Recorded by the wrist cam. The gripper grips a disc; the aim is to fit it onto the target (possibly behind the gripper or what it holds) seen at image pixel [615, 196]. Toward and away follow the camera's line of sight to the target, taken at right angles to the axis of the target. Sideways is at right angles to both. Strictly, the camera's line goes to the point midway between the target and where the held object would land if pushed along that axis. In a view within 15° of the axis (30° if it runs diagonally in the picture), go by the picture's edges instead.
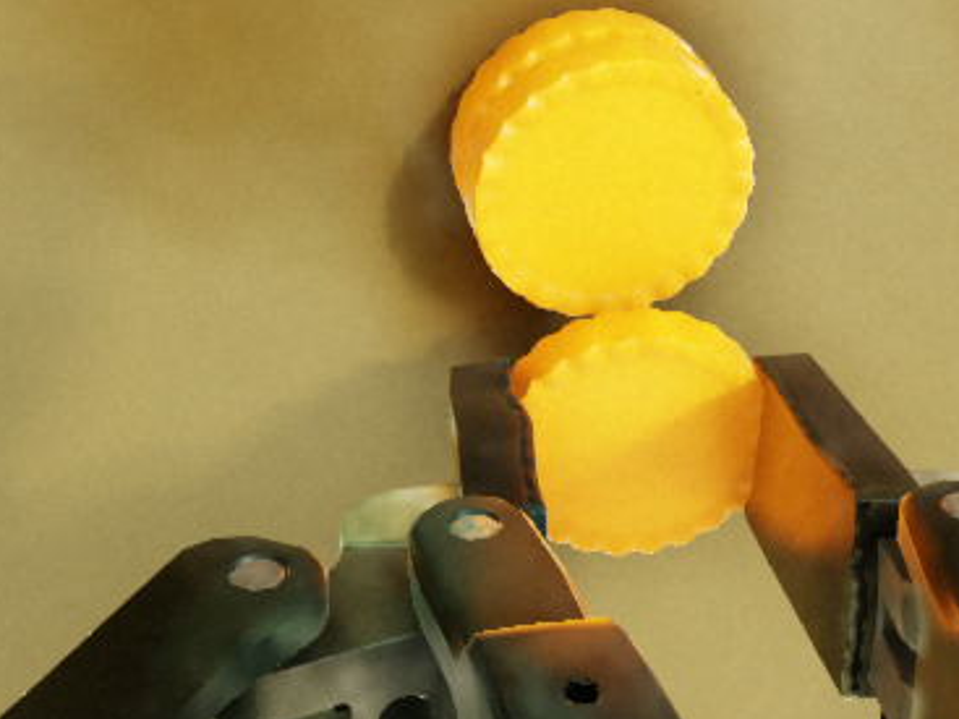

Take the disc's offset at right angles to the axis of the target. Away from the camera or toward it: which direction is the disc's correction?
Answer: Toward the camera.
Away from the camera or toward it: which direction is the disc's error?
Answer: Away from the camera.
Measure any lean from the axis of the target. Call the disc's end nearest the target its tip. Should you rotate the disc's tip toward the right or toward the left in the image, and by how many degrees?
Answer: Toward the left, 7°
